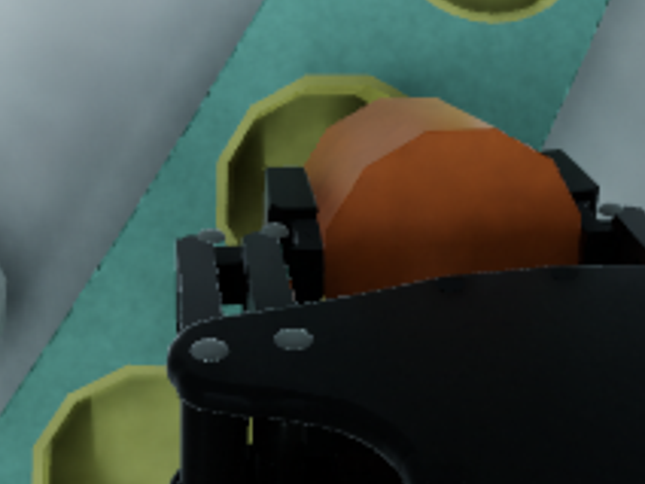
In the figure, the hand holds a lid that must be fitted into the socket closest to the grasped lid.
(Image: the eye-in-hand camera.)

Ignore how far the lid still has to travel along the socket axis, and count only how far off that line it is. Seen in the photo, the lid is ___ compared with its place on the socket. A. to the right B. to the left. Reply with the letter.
A
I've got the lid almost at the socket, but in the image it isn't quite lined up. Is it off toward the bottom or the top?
bottom
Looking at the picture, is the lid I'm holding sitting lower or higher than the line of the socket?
lower
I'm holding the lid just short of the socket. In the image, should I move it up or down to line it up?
up
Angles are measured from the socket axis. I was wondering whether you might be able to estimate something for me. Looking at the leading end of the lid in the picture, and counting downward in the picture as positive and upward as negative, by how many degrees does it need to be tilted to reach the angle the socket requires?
+16°
